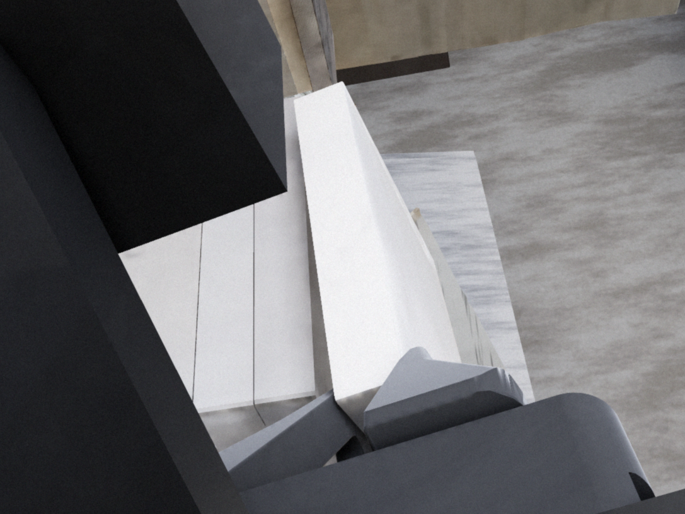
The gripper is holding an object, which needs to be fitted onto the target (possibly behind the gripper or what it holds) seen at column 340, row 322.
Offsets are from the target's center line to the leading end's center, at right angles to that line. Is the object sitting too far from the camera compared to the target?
No

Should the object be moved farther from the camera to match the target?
Yes

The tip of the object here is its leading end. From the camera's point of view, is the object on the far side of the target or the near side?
The near side

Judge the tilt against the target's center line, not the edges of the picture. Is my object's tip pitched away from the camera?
Yes.

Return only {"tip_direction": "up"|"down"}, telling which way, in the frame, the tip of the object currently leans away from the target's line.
{"tip_direction": "down"}
